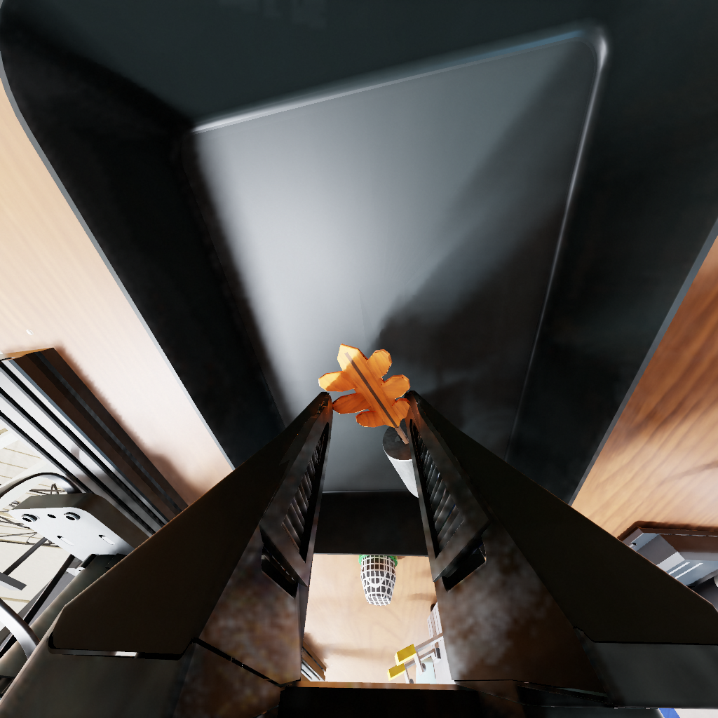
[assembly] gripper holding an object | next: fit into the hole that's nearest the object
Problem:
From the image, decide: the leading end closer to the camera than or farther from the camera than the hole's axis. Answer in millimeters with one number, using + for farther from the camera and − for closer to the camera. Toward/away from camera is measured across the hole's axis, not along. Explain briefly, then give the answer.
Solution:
Leading end at (407, 442), hole at (407, 435)
Gap along the axis ≈ 0.8 mm
Pushed straight in, it lands at (407, 443)
Its miss has a component of 6.9 px closer to the camera
Scale that way ≈ 1.49 px/mm
Offset = 6.9 / 1.49 = 4.6 mm
=> -4.6

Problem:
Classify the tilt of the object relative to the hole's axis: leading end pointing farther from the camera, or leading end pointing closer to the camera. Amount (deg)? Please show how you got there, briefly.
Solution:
Leading end at (407, 442)
50 mm back along its center line: (359, 371)
If it were straight, that would be at (365, 365)
The difference has a component of 1.6 px closer to the camera
At about 0.98 px/mm, that's 1.6 / 0.98 = 1.6 mm
Its rear end leans asin(1.6 / 50) = 2° that way, so its leading end points farther from the camera
=> Farther, 2 deg

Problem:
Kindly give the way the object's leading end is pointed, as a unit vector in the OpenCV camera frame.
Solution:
[0.50, 0.76, 0.40]
